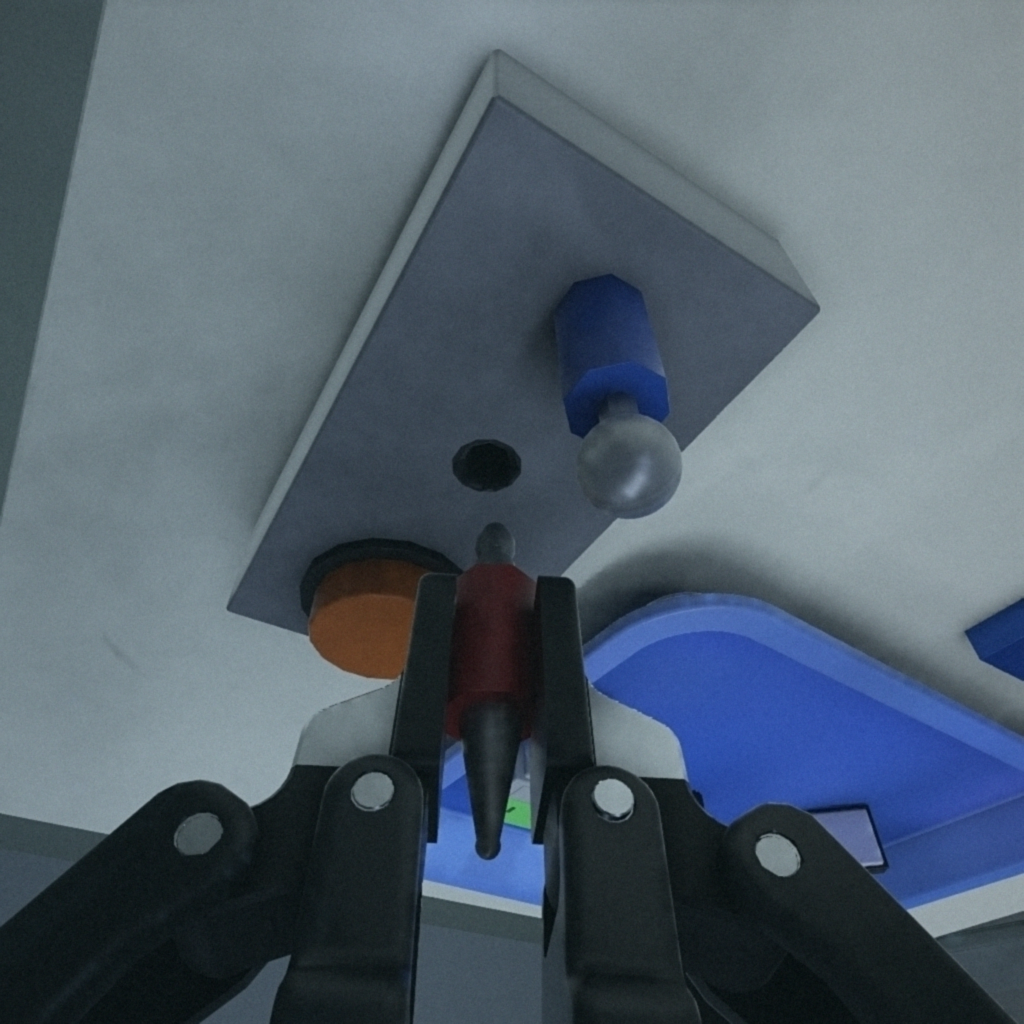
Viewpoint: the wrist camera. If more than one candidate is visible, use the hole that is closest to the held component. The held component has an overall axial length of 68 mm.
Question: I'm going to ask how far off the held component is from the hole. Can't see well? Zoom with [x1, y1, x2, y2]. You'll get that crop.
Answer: [300, 380, 610, 690]
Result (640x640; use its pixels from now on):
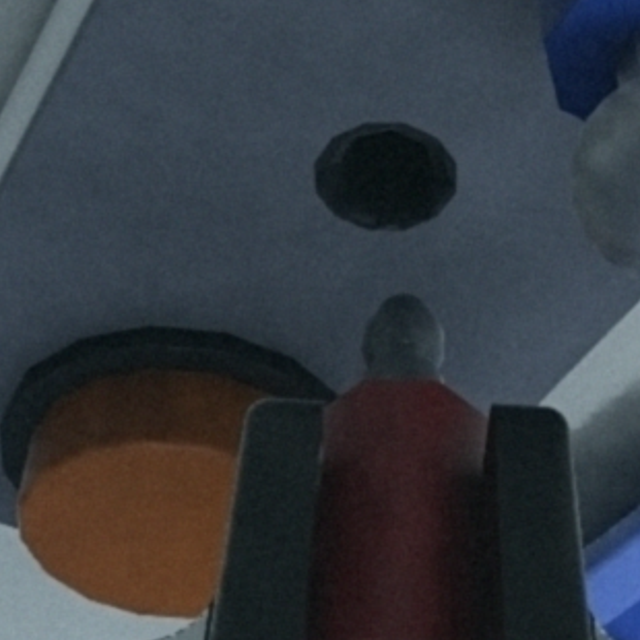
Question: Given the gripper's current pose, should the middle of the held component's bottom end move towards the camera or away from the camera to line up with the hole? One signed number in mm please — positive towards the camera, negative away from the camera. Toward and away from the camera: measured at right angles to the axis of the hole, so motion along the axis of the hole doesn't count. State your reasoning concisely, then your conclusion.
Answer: Leading end at (403, 310), hole at (385, 178)
Gap along the axis ≈ 14.9 mm
Pushed straight in, it lands at (404, 211)
Its miss has a component of 33.0 px away from the camera
Scale that way ≈ 7.02 px/mm
Offset = 33.0 / 7.02 = 4.7 mm
=> 4.7
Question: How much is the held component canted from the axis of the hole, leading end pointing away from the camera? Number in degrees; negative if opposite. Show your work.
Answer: If it were straight, the held component would be seen about 46° from end-on
It's seen about 41° from end-on
Its back end leans 46 - 41 = 5° towards the camera, so its leading end points away from the camera
=> 5
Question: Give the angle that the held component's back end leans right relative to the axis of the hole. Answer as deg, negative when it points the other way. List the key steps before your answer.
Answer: Leading end at (403, 310)
30 mm back along its center line: (398, 542)
If it were straight, that would be at (402, 560)
The difference has a component of 4.4 px left
At about 11.63 px/mm, that's 4.4 / 11.63 = 0.4 mm
Its back end leans asin(0.4 / 30) = 1° that way, so its leading end points right
=> -1
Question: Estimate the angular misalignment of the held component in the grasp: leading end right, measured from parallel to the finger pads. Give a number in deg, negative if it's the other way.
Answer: 0
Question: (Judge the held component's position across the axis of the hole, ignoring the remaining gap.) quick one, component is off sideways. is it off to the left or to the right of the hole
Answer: to the right
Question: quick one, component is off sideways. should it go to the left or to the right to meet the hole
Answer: to the left
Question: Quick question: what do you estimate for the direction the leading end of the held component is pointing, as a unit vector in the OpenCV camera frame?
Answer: [0.00, -0.64, 0.77]
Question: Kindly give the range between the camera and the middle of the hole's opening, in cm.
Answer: 15.9 cm
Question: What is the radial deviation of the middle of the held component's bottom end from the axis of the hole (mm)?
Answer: 5.1 mm
